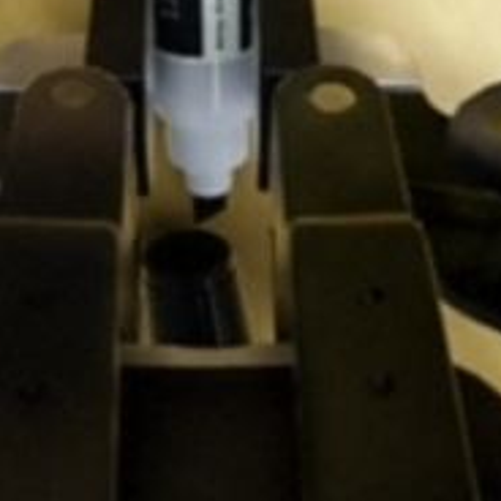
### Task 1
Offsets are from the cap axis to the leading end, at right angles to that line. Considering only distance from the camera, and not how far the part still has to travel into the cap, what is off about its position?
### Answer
It is too close to the camera

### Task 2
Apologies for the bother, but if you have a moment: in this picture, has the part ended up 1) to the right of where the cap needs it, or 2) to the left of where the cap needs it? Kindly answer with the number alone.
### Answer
1

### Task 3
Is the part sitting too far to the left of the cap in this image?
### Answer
No

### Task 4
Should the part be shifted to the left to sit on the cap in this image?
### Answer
Yes

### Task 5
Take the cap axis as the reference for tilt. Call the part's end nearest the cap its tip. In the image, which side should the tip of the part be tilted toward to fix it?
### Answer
Right

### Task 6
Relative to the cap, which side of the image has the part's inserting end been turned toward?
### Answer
Left
